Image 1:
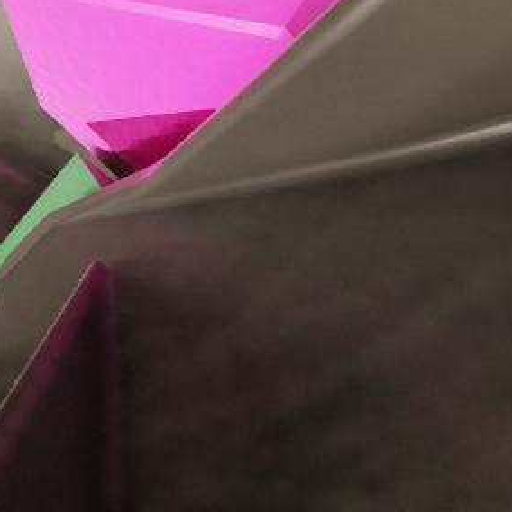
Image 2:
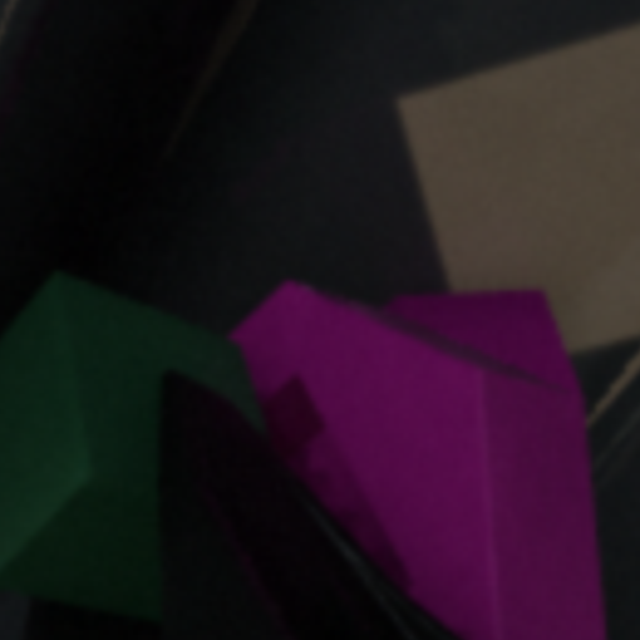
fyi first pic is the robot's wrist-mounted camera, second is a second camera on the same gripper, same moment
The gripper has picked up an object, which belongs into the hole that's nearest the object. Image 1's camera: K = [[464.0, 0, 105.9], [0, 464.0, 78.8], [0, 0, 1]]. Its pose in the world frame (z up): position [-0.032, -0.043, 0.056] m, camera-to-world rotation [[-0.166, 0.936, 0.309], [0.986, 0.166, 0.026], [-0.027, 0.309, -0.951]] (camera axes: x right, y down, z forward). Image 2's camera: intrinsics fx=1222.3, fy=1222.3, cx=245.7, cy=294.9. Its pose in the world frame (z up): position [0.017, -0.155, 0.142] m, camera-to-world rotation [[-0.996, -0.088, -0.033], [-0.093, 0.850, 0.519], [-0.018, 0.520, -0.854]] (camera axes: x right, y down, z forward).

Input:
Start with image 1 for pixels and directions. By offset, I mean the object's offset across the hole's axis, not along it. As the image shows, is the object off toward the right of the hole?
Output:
No

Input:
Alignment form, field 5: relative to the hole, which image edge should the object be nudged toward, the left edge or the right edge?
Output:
Right edge

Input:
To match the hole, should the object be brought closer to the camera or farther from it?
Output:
Closer

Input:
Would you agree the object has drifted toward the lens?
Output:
No

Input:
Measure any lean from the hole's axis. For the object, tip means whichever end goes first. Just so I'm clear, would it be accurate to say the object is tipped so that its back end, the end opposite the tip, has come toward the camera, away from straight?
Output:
No

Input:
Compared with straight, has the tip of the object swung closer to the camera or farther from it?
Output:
closer

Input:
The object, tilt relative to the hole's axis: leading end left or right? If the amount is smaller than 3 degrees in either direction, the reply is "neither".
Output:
Right

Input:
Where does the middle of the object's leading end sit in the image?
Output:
(155,226)

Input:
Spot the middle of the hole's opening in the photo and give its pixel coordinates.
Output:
(194,178)

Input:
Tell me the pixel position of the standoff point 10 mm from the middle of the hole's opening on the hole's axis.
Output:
(155,235)

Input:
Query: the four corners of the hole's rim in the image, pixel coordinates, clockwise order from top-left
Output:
(84,122), (214,108), (369,268), (183,216)

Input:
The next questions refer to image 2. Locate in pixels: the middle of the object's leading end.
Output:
(217,481)

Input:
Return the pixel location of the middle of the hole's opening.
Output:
(293,522)

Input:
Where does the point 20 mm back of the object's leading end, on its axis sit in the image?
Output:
(114,449)

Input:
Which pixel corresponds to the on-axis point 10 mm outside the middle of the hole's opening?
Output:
(253,520)

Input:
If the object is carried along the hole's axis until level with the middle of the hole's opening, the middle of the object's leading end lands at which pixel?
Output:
(244,484)

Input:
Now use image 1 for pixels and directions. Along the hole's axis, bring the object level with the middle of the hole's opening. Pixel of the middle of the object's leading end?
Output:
(178,193)

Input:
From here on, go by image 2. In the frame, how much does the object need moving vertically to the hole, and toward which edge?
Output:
5.4 mm, toward the bottom edge

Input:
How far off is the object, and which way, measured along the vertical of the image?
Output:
5.4 mm toward the top

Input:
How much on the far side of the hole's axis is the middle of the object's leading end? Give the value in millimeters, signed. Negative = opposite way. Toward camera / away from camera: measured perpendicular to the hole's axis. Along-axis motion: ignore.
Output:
10.5

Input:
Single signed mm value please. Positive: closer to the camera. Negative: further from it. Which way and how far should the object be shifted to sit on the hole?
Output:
10.5
